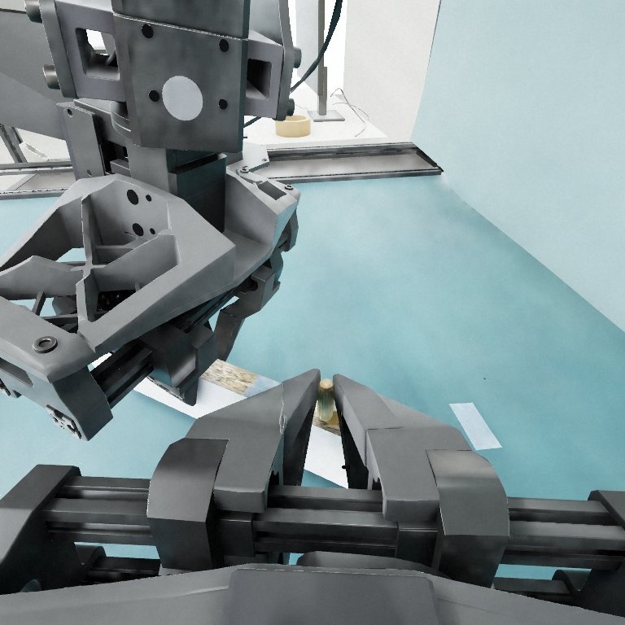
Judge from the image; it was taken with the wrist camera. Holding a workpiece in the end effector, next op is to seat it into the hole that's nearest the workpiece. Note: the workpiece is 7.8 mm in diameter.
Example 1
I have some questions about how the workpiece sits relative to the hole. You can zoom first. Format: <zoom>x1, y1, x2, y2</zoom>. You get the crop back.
<zoom>270, 350, 370, 450</zoom>
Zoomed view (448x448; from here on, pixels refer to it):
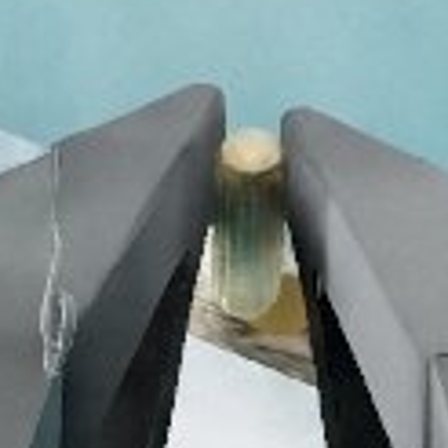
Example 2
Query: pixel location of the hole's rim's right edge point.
[314, 306]
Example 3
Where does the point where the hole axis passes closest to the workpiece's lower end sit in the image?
[279, 298]
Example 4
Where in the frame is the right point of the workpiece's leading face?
[277, 298]
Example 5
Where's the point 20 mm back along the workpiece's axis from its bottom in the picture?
[250, 179]
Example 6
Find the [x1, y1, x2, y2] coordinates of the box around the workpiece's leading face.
[213, 269, 277, 324]
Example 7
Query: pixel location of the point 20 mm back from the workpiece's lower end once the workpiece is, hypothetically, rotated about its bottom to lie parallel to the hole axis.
[250, 187]
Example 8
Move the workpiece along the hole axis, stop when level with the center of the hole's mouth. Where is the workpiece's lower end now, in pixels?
[244, 302]
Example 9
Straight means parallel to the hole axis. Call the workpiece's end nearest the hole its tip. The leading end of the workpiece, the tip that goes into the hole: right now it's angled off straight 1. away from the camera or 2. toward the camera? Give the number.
2
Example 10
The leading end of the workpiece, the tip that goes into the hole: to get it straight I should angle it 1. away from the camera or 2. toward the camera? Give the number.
1
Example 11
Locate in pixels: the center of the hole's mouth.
[278, 304]
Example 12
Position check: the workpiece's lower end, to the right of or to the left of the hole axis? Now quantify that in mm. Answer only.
Left, 3.8 mm
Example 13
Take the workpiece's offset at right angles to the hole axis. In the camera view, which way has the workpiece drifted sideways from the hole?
To the left
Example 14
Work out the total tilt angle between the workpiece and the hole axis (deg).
3°
